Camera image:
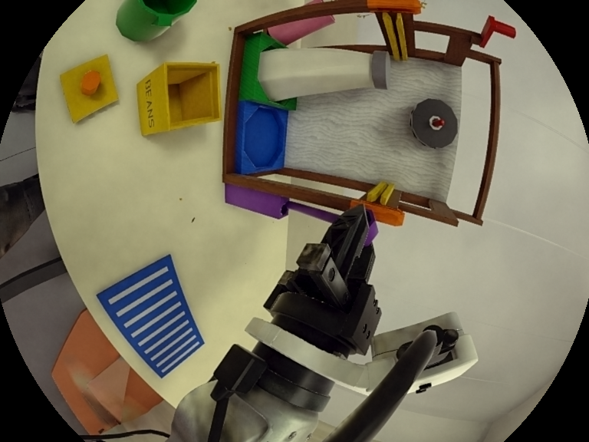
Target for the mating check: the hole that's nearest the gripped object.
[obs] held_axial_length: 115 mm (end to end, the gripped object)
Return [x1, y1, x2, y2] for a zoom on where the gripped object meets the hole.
[230, 150, 330, 250]
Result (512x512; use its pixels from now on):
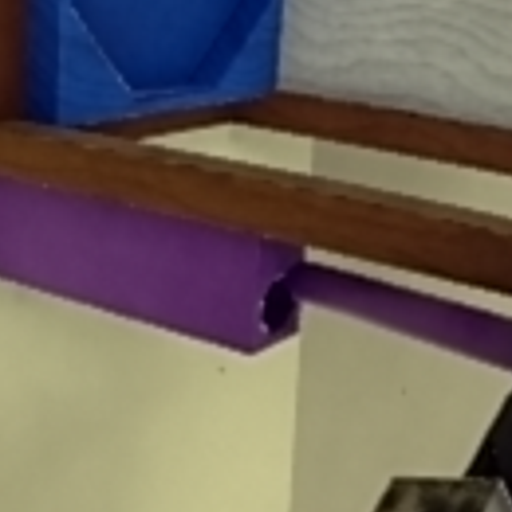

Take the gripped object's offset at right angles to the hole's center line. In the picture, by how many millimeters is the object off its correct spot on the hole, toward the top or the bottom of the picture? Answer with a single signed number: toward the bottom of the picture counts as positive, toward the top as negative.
-6.8 mm

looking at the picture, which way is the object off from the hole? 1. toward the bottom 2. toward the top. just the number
2

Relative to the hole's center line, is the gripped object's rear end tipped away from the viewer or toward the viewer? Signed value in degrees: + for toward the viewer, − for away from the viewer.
27

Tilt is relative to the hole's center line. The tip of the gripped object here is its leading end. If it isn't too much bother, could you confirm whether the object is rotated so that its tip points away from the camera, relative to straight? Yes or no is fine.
Yes
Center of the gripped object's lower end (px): [297, 277]
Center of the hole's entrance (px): [279, 304]
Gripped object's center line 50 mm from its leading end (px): [441, 322]
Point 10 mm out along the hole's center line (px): [317, 315]
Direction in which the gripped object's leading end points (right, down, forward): [-0.56, -0.23, 0.80]
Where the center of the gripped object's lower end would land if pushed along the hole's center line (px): [284, 274]
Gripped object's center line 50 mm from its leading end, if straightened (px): [506, 333]
